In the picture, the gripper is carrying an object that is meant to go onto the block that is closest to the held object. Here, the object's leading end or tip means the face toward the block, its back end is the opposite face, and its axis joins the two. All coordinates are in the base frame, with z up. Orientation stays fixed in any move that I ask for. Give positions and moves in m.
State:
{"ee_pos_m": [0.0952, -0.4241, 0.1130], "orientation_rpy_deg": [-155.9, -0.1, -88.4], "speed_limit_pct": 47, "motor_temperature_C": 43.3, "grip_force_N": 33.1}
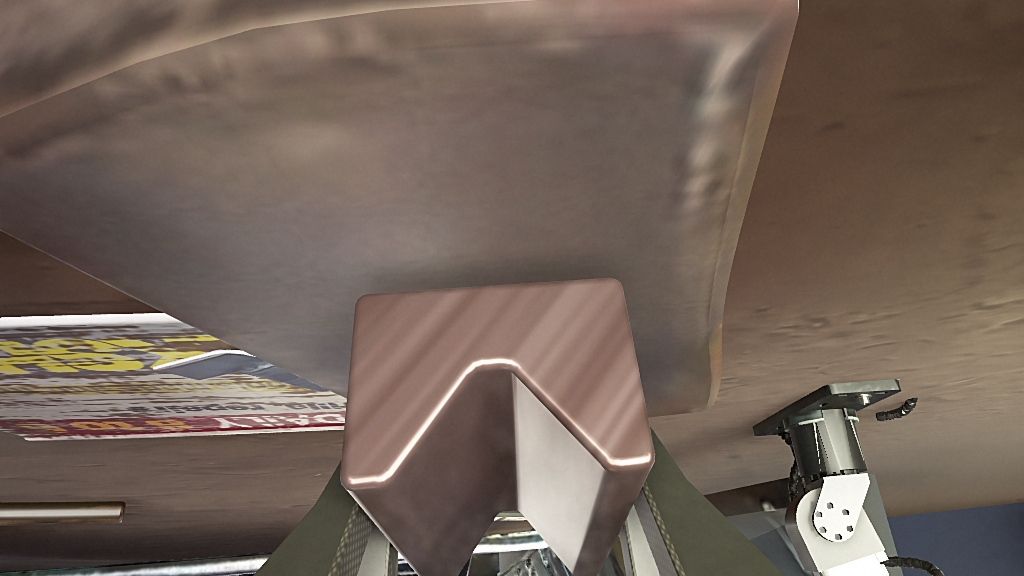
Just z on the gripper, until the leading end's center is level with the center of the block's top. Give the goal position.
[0.0952, -0.4241, 0.1000]
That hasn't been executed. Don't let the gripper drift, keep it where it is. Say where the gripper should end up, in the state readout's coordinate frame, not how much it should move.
[0.0952, -0.4241, 0.1130]
